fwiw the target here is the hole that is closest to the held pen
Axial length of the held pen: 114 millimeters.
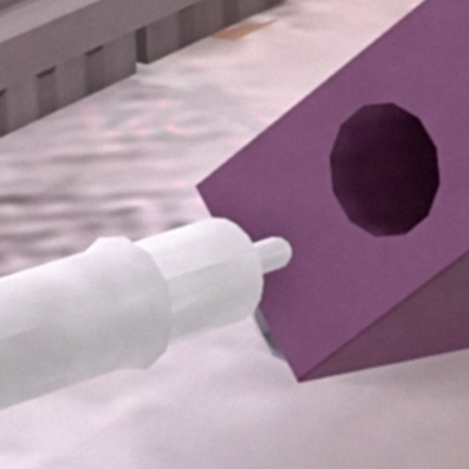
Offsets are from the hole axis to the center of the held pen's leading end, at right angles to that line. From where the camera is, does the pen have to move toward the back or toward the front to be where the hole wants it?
front
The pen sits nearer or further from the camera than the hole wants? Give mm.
Further, 2 mm.
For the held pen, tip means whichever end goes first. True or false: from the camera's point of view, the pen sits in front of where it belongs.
False
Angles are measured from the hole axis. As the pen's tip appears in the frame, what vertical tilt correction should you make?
Tip tilted down
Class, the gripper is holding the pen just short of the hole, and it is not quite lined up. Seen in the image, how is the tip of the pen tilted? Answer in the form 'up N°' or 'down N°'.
up 7°
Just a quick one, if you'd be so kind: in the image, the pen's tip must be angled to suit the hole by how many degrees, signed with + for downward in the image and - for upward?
+7°
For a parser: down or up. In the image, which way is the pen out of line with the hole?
down
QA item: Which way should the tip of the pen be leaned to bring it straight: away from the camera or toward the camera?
The tip should be leaned 6° away from the camera.
